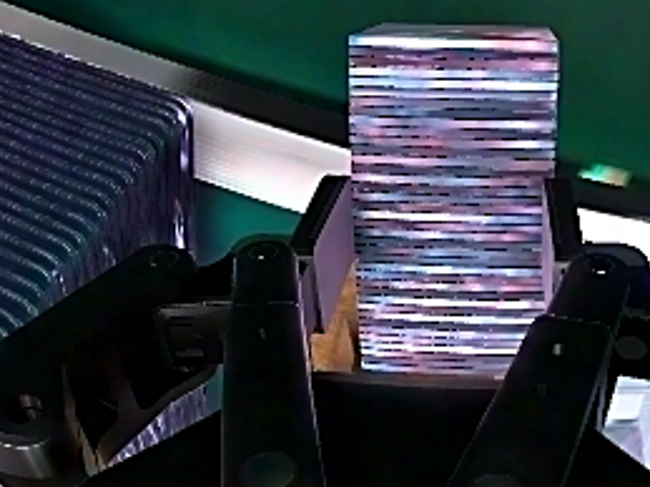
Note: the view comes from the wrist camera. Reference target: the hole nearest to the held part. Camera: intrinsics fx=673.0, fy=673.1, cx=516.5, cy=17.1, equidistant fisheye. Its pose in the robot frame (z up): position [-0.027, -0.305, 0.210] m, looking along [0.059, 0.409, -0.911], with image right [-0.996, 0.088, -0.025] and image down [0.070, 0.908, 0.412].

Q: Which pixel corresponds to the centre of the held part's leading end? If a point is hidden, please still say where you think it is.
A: (458, 333)
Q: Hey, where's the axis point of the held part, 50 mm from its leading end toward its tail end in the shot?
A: (457, 173)
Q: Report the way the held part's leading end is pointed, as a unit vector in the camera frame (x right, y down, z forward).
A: [-0.02, 1.00, 0.06]
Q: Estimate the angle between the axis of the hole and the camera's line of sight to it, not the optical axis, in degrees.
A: 35 degrees
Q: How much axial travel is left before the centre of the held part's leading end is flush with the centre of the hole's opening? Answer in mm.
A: 17.2 mm
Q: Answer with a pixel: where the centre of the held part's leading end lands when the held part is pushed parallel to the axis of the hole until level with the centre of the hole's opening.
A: (459, 367)
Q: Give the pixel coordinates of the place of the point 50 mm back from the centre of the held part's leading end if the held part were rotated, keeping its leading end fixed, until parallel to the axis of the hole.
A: (453, 206)
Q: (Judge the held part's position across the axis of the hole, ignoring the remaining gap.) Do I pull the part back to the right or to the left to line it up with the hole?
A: left
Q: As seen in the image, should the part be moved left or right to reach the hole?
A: Left
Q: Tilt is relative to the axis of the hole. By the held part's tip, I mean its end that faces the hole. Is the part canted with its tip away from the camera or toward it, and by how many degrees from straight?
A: Tip toward the camera, 21°
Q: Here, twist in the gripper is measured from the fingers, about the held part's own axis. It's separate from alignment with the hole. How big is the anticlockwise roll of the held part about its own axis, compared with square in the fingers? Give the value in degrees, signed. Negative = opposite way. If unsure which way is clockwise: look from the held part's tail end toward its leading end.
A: 0
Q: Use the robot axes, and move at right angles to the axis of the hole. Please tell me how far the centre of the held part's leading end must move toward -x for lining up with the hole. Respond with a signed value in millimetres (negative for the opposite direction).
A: -14.0
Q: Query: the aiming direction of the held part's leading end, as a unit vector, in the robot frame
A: [0.09, 0.93, 0.36]
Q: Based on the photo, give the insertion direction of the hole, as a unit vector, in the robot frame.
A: [0.12, 0.99, 0.00]
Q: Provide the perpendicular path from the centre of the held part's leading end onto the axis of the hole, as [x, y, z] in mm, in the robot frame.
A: [14.0, -1.7, 4.9]
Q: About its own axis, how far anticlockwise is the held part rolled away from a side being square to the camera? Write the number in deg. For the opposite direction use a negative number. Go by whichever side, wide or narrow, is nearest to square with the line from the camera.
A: -4
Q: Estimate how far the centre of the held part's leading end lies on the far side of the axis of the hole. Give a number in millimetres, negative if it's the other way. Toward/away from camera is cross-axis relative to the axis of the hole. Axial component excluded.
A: 2.3
